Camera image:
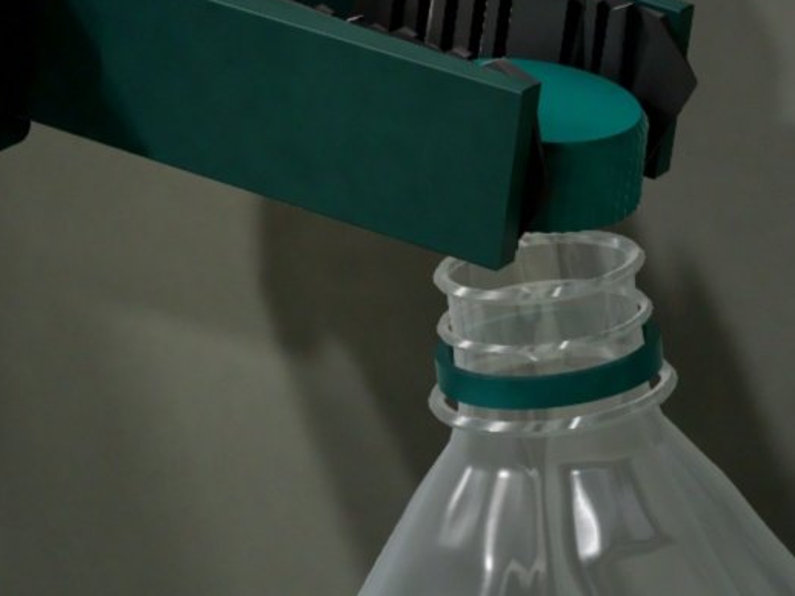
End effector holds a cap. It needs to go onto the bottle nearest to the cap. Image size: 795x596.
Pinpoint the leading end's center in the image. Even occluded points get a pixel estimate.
(518, 184)
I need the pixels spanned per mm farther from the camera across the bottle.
2.2
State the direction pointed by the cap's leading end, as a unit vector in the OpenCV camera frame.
[-0.09, 0.92, 0.38]
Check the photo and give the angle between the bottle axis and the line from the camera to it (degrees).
73°
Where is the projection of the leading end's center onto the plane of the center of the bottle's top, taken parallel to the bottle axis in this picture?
(527, 258)
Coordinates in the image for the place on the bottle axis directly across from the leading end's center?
(529, 185)
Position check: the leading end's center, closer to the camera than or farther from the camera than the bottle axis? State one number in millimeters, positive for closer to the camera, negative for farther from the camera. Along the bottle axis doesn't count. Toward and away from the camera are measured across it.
-1.2
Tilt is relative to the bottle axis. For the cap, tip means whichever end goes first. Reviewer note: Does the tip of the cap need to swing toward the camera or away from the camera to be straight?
The tip needs to swing 7° toward the camera.
